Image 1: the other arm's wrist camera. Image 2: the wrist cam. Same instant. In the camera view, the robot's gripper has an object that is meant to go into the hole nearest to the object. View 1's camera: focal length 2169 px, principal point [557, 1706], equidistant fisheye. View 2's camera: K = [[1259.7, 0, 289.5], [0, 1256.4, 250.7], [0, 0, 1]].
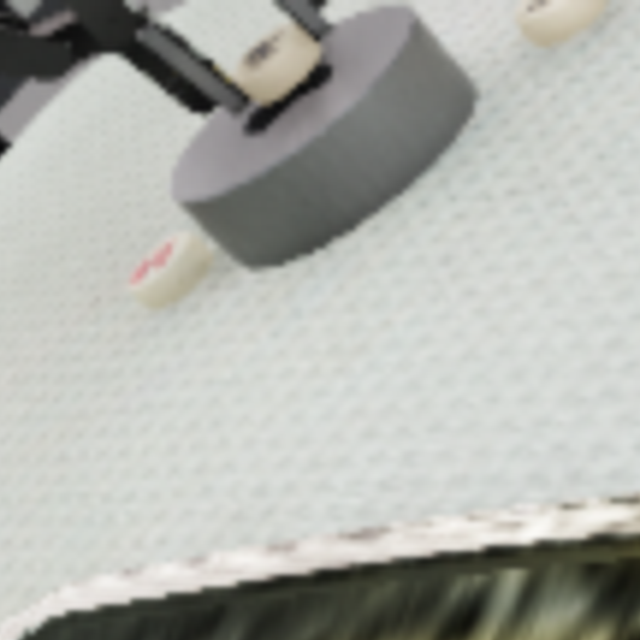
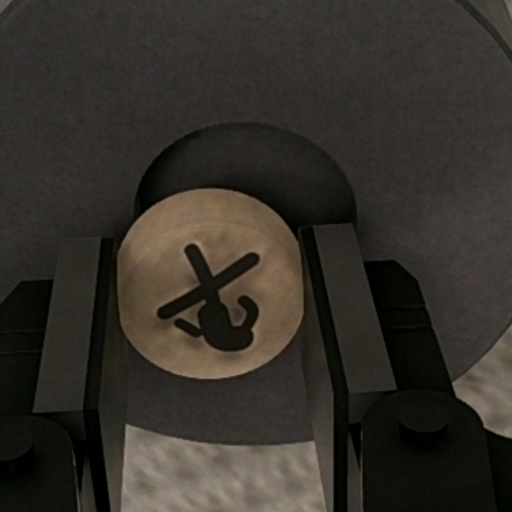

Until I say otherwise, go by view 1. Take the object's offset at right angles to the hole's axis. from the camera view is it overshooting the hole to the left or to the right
to the right
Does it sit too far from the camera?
Yes.
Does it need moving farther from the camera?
No.
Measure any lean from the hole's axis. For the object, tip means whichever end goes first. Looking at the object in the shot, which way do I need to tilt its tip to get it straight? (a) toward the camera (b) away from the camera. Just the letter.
a
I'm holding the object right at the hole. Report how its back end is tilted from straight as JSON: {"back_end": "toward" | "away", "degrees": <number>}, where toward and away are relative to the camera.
{"back_end": "toward", "degrees": 2.3}
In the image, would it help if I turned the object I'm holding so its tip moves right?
No
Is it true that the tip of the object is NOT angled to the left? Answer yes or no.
yes
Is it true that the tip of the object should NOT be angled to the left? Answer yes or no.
no
